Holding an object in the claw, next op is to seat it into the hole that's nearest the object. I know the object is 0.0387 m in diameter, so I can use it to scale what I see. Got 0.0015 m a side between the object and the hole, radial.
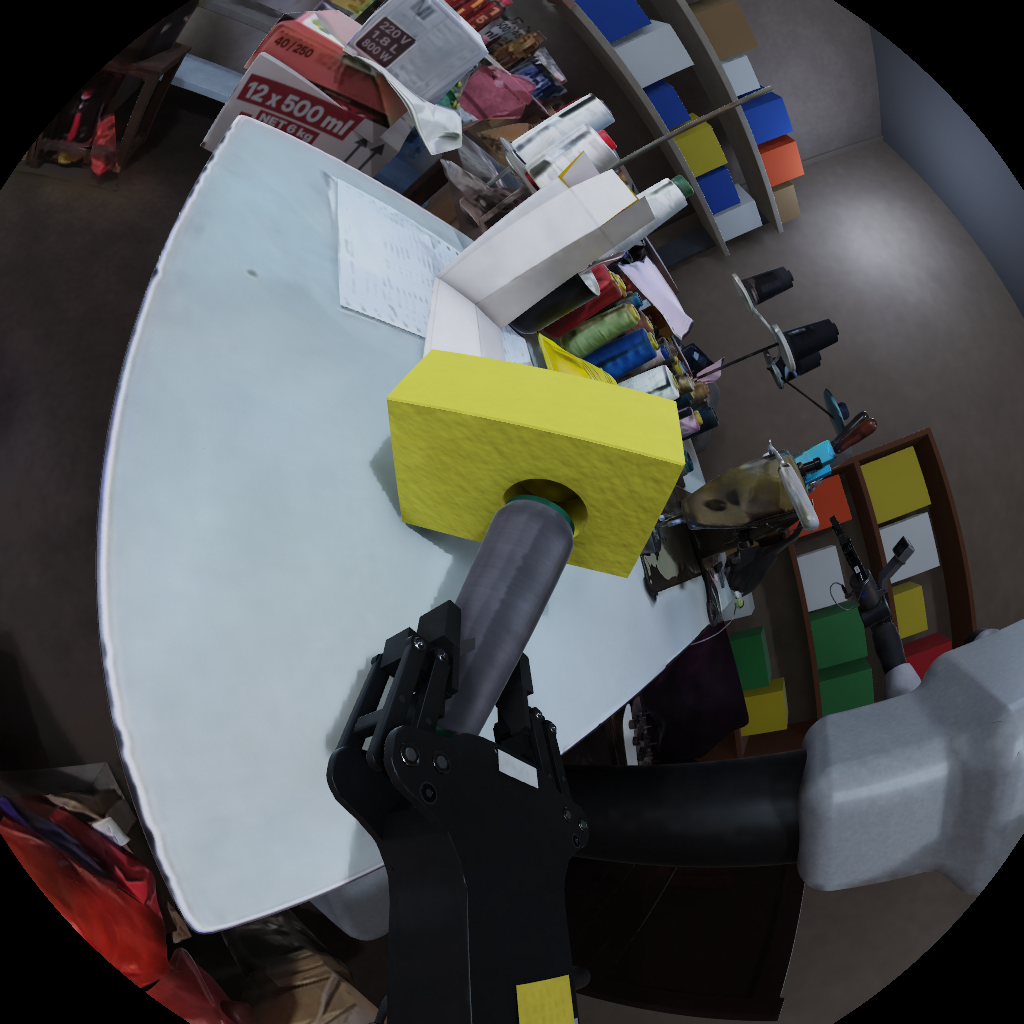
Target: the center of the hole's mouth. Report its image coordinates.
(543,512)
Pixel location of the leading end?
(539,520)
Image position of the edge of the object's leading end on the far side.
(534,540)
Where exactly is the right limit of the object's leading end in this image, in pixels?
(573,534)
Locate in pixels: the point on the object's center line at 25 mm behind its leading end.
(518,564)
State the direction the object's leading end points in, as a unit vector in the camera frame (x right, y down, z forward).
[0.38, -0.73, 0.56]
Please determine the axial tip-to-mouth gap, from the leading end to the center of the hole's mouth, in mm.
6.1 mm
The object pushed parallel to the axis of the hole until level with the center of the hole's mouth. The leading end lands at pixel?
(541,511)
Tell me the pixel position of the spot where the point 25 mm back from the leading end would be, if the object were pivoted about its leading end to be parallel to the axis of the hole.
(527,562)
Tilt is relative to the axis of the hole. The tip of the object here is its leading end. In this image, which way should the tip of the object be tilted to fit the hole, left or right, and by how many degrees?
Left, 8 degrees
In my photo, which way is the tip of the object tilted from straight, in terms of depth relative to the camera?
Toward the camera
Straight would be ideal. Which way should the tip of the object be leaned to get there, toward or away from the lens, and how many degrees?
Away from the lens, 7°
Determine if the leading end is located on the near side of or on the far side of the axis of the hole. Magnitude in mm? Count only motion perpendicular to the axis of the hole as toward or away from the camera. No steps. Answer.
near side, 0.2 mm
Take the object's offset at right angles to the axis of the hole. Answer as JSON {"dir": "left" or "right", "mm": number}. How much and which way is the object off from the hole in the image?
{"dir": "left", "mm": 1.2}
